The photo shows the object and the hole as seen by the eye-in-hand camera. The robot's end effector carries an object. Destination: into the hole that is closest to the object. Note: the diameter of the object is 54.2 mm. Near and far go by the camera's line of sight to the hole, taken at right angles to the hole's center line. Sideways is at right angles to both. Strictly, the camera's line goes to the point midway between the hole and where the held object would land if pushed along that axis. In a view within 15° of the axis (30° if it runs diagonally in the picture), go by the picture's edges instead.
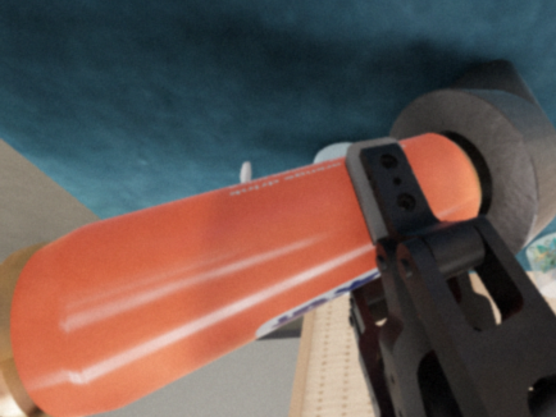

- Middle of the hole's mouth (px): (444, 181)
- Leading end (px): (450, 179)
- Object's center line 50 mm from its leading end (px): (364, 212)
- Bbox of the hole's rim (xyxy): [407, 130, 492, 232]
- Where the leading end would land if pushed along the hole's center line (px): (457, 177)
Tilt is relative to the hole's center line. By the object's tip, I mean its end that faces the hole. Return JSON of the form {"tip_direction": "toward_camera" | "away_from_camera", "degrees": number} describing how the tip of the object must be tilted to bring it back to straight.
{"tip_direction": "away_from_camera", "degrees": 17.2}
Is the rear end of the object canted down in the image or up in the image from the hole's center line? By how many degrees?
Down, 0.6°
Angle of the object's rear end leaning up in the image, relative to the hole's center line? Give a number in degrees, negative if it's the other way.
-0.6
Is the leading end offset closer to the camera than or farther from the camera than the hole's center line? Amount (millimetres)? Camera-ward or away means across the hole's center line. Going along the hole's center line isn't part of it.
Closer, 9.4 mm
